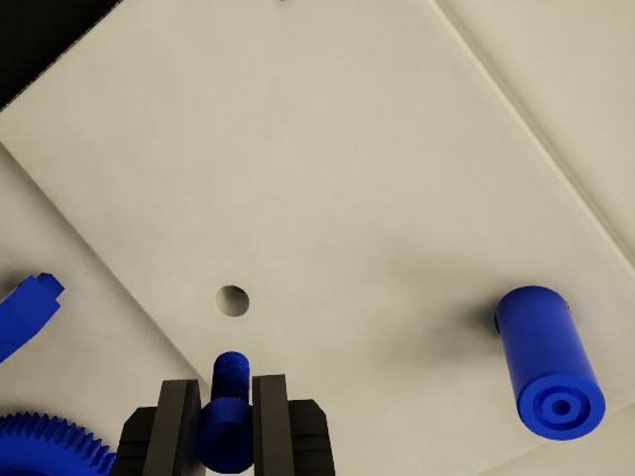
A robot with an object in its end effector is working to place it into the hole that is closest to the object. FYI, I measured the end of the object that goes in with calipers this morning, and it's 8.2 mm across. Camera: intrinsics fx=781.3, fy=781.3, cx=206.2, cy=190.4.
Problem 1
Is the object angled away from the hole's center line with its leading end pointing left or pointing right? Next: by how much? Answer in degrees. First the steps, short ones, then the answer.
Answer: Leading end at (231, 366)
20 mm back along its center line: (228, 421)
If it were straight, that would be at (211, 419)
The difference has a component of 16.4 px right
At about 4.93 px/mm, that's 16.4 / 4.93 = 3.3 mm
Its rear end leans asin(3.3 / 20) = 9° that way, so its leading end points left
Answer: left, 9°
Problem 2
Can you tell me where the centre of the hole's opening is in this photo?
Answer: (231, 301)
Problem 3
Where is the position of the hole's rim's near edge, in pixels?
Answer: (237, 287)
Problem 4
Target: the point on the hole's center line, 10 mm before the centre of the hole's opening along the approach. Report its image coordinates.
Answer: (223, 320)
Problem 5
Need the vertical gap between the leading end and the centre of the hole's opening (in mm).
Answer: 26.9 mm
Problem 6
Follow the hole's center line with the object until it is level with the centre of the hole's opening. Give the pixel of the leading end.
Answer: (252, 310)
